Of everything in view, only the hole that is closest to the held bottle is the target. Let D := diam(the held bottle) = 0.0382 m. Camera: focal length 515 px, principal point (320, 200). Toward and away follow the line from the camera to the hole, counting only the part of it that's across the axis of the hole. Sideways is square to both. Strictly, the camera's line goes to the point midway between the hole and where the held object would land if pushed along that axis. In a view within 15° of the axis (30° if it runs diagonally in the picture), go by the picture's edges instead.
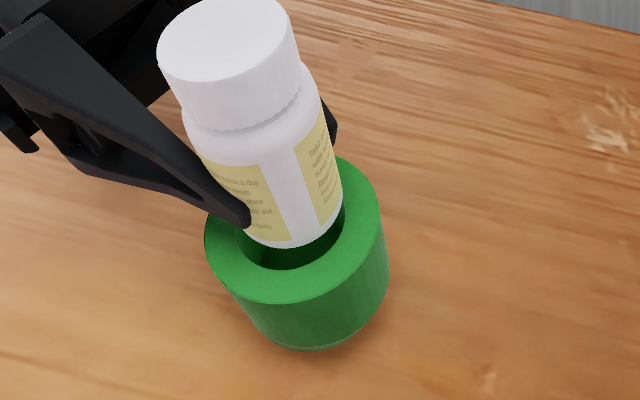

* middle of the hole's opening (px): (289, 219)
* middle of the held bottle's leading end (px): (291, 205)
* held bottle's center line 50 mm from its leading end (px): (250, 106)
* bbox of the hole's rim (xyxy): [234, 173, 344, 270]
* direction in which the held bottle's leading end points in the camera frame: [0.18, 0.55, 0.81]
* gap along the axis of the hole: 1.5 mm
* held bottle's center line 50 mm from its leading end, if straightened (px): (248, 105)
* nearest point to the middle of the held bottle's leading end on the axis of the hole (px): (288, 216)
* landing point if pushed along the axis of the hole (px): (292, 207)

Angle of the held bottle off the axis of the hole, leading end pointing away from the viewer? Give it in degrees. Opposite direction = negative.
+1

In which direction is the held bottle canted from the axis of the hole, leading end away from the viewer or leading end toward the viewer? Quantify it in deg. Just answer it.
away, 1°

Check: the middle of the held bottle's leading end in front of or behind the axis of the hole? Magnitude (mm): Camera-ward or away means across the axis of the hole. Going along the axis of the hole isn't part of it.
behind, 4.0 mm

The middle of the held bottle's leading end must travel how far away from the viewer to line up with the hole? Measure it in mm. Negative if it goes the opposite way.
-4.0

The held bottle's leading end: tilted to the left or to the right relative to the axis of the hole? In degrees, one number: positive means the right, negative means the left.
-1
